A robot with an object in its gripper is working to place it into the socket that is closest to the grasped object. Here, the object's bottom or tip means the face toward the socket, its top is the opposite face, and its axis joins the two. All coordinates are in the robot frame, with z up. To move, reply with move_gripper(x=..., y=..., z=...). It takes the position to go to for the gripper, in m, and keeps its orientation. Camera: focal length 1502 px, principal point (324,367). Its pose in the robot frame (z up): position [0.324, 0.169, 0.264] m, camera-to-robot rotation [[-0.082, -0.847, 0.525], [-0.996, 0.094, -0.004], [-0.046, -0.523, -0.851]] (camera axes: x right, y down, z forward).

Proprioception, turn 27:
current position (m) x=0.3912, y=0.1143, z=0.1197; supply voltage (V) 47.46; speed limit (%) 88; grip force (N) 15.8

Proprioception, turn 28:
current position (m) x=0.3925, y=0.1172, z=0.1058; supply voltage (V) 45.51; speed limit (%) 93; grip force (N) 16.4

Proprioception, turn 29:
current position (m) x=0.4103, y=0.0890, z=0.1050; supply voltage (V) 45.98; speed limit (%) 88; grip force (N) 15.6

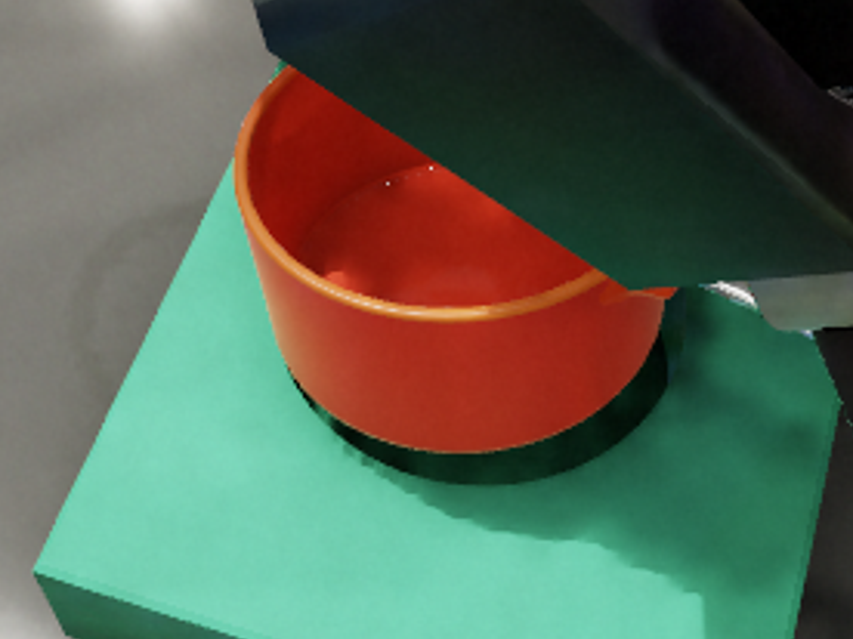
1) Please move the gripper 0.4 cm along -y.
move_gripper(x=0.4103, y=0.0850, z=0.1050)
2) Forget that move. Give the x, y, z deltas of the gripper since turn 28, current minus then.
x=0.0178, y=-0.0282, z=-0.0008
